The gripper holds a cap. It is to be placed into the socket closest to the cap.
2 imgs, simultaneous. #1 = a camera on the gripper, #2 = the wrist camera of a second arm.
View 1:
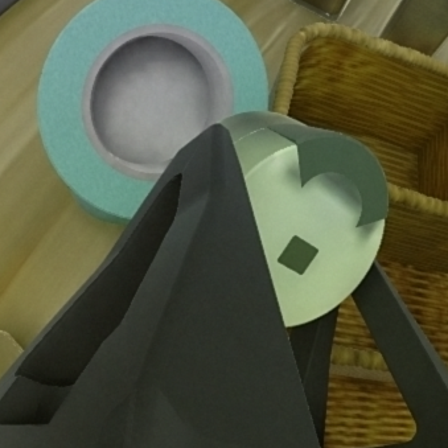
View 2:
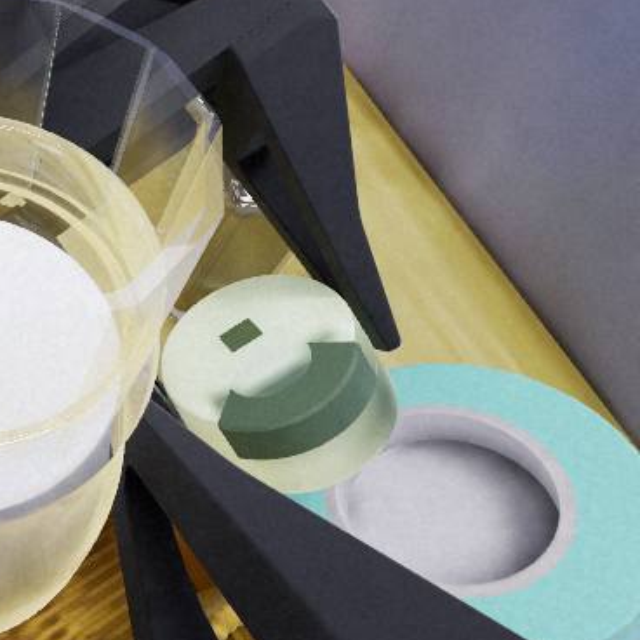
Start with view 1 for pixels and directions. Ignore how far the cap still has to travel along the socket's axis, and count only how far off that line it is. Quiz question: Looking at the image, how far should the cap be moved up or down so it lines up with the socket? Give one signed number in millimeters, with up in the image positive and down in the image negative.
+15.7 mm
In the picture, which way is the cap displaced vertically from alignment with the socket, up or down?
Down
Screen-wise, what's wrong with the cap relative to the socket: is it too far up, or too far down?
It's too far down on the screen.
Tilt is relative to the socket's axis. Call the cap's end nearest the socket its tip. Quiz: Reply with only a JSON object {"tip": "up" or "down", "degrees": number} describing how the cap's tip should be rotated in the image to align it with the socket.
{"tip": "down", "degrees": 3}
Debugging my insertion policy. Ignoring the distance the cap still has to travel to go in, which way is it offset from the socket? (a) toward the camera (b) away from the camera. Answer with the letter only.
b
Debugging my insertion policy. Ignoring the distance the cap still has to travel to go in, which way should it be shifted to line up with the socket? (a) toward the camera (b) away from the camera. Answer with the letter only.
a
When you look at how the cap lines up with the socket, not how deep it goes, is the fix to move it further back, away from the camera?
No
